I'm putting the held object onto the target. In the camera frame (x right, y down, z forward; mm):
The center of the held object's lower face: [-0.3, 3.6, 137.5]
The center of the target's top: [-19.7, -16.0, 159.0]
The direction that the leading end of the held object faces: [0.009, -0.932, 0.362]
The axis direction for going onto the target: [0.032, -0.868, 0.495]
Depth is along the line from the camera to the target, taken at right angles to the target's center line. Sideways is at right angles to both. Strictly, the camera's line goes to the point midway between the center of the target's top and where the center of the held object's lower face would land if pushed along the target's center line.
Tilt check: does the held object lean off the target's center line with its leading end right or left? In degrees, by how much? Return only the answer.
Left, 2.1°

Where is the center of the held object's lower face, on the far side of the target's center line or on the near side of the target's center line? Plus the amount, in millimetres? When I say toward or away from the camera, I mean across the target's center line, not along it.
Near side, 10.9 mm

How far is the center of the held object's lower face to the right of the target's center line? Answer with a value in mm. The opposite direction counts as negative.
19.3

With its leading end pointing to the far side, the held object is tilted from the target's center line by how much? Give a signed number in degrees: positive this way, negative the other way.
-8.3
